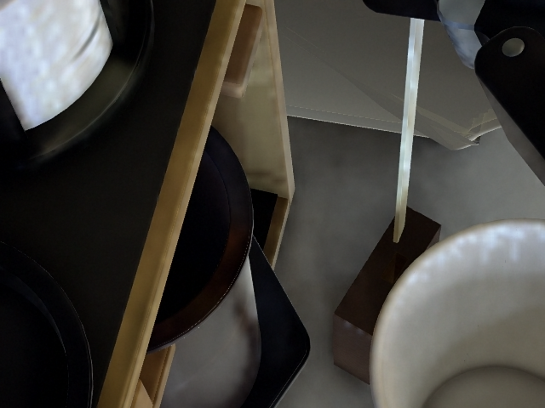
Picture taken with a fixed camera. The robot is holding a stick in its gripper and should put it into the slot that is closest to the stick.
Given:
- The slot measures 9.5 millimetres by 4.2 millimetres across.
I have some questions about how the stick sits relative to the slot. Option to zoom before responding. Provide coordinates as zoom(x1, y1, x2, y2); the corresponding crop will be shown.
zoom(340, 190, 440, 290)
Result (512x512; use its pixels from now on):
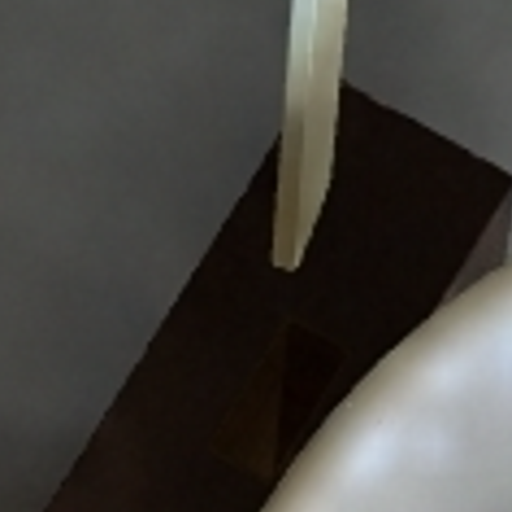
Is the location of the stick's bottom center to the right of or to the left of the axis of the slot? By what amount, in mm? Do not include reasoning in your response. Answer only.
0.3 mm right
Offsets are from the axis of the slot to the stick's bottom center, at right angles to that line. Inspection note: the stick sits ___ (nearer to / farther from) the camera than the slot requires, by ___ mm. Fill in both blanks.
Farther from, 5.2 mm
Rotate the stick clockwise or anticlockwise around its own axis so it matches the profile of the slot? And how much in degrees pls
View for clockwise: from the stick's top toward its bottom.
10 degrees clockwise
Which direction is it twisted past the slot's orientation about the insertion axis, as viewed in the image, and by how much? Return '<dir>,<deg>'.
counterclockwise,10
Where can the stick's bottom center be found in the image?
(300, 227)
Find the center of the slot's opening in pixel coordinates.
(279, 399)
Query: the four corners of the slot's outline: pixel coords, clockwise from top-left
(289, 319), (348, 352), (270, 480), (210, 446)
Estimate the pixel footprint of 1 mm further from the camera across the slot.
15.6
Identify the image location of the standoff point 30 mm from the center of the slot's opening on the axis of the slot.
(295, 234)
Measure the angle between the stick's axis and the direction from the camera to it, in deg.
20
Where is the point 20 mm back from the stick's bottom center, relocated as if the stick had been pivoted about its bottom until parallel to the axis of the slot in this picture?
(311, 110)
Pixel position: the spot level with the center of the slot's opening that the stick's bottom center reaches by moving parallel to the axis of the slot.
(292, 319)
